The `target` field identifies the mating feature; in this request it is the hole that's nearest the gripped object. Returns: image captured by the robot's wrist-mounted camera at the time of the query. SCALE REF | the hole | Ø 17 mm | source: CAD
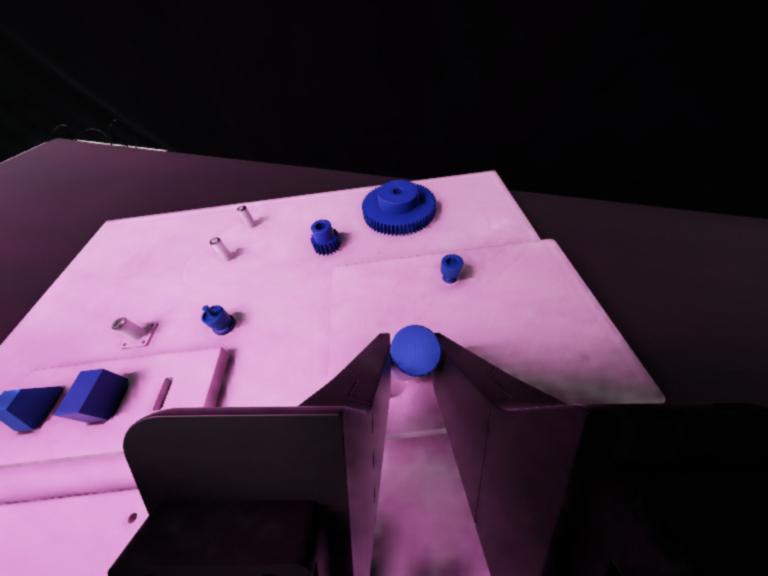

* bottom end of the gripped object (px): [404, 363]
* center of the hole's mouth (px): [389, 379]
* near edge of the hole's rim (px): [391, 397]
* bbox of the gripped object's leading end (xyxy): [388, 346, 421, 380]
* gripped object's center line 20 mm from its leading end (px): [408, 359]
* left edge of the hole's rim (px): [372, 381]
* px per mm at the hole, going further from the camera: 2.0
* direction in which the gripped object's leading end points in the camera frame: [0.00, 0.35, 0.94]
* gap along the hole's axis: 6.4 mm
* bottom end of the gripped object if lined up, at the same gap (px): [388, 374]
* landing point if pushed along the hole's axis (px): [405, 368]
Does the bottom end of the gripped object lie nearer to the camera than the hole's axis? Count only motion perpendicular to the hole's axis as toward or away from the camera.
no
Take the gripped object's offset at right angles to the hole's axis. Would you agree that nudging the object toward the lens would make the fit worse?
No
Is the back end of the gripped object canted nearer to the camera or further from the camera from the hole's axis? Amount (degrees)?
17° nearer
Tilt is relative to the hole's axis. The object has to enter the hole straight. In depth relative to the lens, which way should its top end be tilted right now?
Away from the lens
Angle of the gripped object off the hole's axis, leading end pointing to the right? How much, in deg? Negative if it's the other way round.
-3
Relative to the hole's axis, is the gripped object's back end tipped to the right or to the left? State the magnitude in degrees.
3° right
